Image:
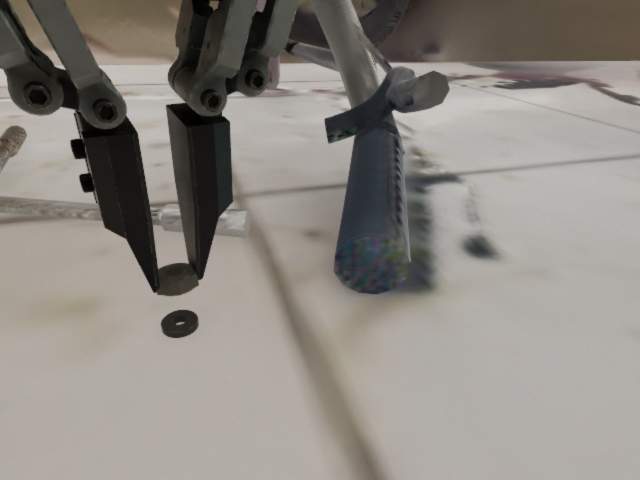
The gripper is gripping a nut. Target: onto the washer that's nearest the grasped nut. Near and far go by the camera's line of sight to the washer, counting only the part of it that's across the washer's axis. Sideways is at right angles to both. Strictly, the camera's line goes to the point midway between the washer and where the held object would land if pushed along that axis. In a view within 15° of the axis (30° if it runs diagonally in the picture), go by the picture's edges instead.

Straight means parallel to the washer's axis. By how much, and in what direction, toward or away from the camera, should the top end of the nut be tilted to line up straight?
7° toward the camera
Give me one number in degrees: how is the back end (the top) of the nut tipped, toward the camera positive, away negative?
-7°
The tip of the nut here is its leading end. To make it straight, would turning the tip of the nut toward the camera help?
No
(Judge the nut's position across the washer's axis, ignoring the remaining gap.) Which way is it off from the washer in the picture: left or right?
Right
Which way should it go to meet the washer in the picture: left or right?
Left
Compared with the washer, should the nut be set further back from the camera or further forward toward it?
Further forward
